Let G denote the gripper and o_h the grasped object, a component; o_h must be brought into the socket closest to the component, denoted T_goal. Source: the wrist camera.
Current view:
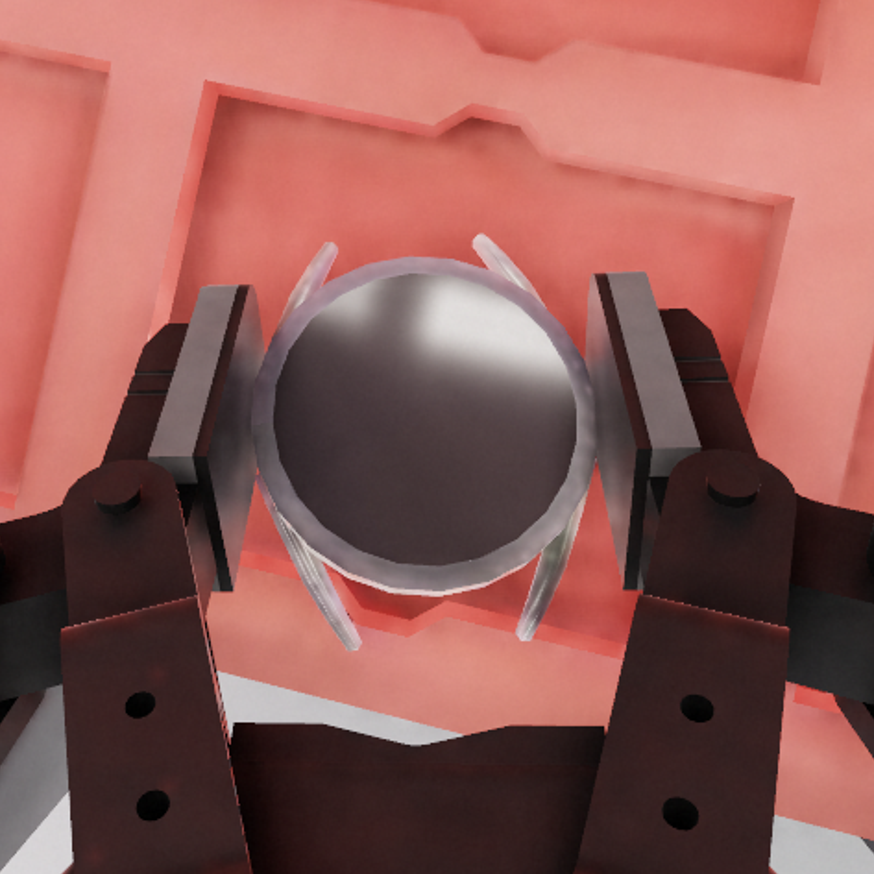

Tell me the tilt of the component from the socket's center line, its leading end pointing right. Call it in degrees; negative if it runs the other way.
-5.1

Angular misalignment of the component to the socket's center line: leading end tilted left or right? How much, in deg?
5.1° left
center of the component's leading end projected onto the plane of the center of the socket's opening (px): (422, 426)

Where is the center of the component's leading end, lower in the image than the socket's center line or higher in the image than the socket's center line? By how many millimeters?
8.7 mm lower

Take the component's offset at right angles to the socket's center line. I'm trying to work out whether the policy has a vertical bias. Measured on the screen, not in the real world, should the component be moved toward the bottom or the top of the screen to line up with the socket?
Top
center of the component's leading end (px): (419, 433)
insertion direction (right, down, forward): [0.11, 0.02, 0.99]

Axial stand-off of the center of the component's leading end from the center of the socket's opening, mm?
Unclear from nearly end-on: roughly 0 to 16 mm. A look from the side would help.

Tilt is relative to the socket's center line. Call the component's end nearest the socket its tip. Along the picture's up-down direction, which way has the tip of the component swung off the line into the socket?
Downward
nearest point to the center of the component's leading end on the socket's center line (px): (439, 372)
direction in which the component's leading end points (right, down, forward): [0.01, 0.36, 0.93]
